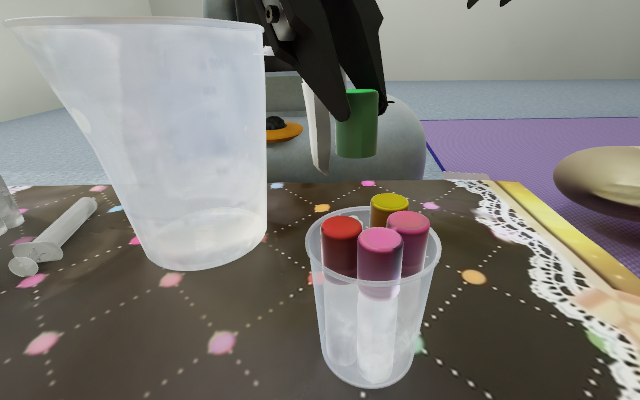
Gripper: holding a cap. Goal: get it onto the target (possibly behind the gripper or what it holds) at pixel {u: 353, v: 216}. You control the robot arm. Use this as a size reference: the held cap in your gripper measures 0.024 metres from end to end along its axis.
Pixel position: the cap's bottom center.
[356, 152]
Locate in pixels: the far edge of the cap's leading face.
[356, 147]
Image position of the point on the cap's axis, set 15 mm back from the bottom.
[356, 114]
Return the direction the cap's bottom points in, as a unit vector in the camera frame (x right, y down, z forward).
[0.05, 0.91, 0.40]
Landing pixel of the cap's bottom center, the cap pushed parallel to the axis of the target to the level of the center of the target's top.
[355, 218]
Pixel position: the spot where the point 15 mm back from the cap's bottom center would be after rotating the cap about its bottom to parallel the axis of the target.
[356, 114]
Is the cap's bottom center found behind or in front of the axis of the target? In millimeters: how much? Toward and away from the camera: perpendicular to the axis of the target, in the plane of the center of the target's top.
1.5 mm in front
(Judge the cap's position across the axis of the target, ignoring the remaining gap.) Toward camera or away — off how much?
1.5 mm toward the camera.
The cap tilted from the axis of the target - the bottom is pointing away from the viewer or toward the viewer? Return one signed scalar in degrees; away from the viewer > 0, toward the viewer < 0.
-4
